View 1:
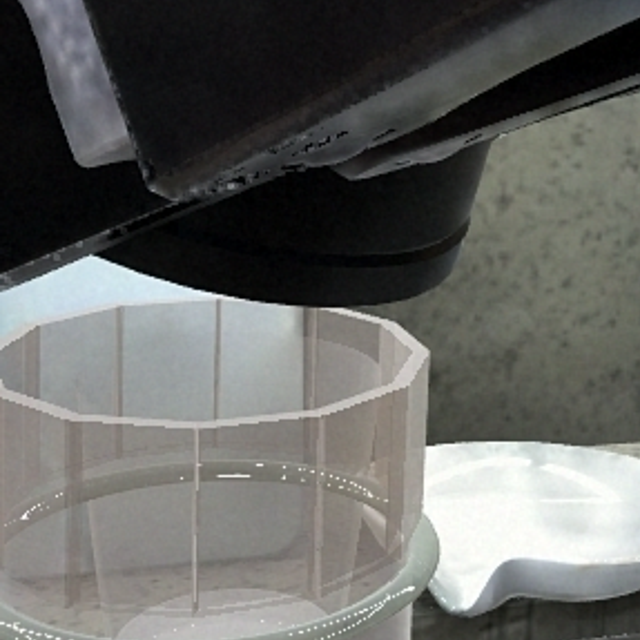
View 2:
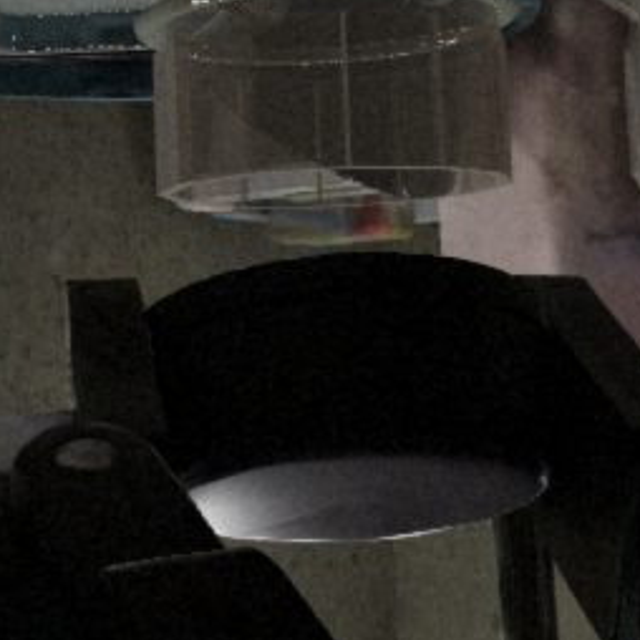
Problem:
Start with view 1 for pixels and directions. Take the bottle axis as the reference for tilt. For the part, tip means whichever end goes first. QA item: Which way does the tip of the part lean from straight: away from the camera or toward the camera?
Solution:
The tip leans 11° away from the camera.

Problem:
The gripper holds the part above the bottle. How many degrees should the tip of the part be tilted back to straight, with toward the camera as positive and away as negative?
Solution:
+11°

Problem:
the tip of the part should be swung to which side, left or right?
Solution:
right

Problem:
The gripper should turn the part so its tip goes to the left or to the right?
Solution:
So the tip goes to the right.

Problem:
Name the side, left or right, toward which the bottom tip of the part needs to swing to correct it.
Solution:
right
